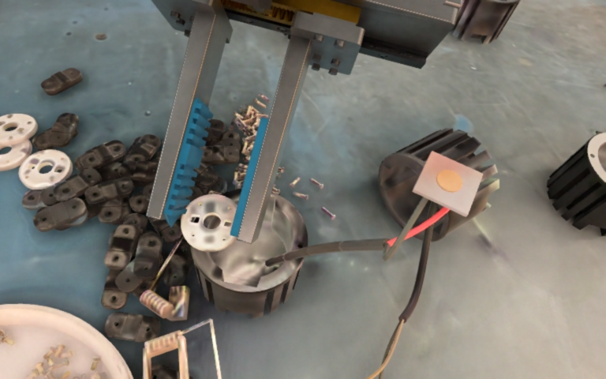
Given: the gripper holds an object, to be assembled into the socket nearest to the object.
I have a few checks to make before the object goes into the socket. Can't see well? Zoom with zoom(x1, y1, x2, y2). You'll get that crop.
zoom(50, 90, 320, 360)
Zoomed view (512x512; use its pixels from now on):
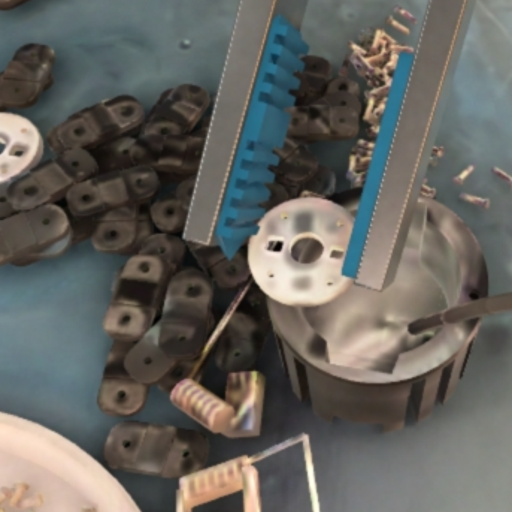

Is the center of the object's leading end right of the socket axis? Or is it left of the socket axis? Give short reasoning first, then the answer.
Leading end at [307, 252], socket at [379, 277]
Gap along the axis ≈ 2.8 mm
Pushed straight in, it lands at [308, 258]
Its miss has a component of 70.3 px left
Scale that way ≈ 4.42 px/mm
Offset = 70.3 / 4.42 = 15.9 mm
Answer: left

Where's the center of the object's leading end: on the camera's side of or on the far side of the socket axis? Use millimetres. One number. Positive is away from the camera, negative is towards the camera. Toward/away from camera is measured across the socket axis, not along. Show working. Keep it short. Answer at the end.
Leading end at [307, 252], socket at [379, 277]
Gap along the axis ≈ 2.8 mm
Pushed straight in, it lands at [308, 258]
Its miss has a component of 23.1 px away from the camera
Scale that way ≈ 3.92 px/mm
Offset = 23.1 / 3.92 = 5.9 mm
Answer: +5.9

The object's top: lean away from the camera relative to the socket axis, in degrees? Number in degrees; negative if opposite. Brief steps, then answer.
Leading end at [307, 252]
10 mm back along its center line: [304, 234]
If it were straight, that would be at [304, 231]
The difference has a component of 3.4 px towards the camera
At about 4.05 px/mm, that's 3.4 / 4.05 = 0.8 mm
Its top leans asin(0.8 / 10) = 5° that way, so its leading end points away from the camera
Answer: -5

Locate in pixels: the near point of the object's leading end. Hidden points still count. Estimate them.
[308, 306]

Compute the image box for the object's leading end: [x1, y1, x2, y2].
[249, 201, 364, 306]
